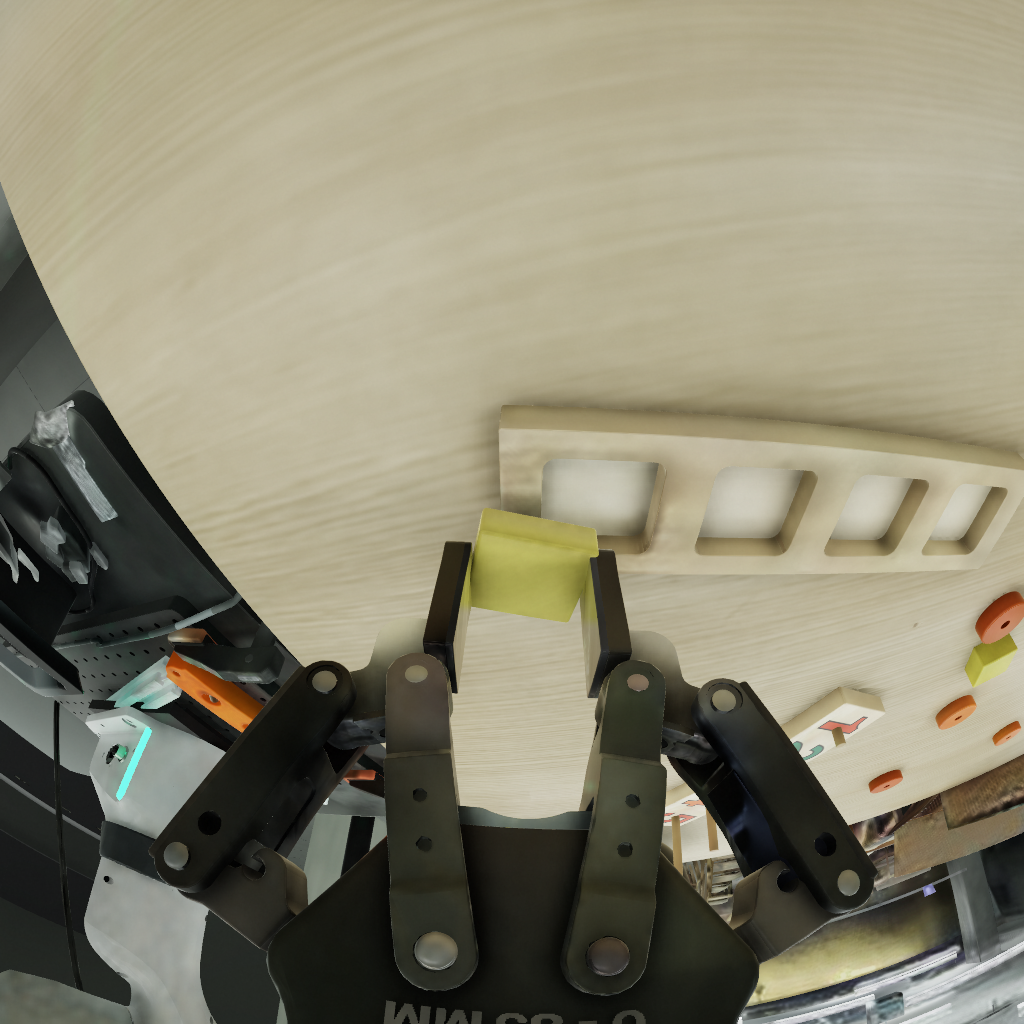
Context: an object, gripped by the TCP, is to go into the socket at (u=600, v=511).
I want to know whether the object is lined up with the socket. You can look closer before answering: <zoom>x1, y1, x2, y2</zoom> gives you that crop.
<zoom>280, 310, 710, 740</zoom>
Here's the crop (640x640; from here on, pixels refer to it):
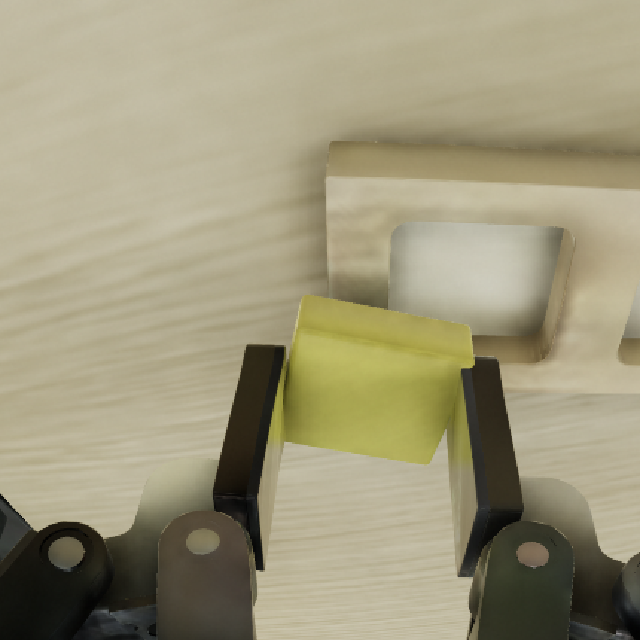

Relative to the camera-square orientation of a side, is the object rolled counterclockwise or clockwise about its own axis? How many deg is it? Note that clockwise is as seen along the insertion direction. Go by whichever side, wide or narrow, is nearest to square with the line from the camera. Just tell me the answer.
Clockwise, 12°

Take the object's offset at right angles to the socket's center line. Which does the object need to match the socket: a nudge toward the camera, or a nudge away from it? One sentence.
It needs a nudge toward the camera.

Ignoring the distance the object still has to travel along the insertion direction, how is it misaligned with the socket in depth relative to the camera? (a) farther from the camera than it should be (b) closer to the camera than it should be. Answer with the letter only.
a

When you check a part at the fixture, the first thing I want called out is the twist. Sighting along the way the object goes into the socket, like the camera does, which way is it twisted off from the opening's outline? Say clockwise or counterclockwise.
clockwise

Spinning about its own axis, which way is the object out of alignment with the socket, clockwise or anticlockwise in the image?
It's out clockwise.

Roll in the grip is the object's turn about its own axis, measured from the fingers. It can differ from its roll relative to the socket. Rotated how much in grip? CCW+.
-10°

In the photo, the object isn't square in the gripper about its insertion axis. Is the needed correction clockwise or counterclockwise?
Counterclockwise

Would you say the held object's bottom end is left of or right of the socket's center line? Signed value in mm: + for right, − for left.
-22

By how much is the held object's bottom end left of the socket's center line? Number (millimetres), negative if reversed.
+22

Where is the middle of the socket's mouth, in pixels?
[476, 299]

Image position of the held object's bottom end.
[370, 364]

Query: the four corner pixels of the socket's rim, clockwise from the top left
[391, 220], [579, 228], [547, 365], [384, 362]

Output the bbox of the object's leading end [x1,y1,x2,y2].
[278, 290, 471, 427]

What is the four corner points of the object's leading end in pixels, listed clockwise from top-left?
[302, 290], [471, 323], [428, 427], [278, 401]

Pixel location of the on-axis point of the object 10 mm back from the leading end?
[369, 401]

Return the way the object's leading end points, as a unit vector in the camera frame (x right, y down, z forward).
[0.05, -0.62, 0.78]

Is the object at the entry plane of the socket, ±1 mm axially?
No

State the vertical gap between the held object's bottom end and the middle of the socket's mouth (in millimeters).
12 mm

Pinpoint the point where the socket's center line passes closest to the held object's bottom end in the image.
[482, 338]

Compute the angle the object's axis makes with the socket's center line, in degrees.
1°
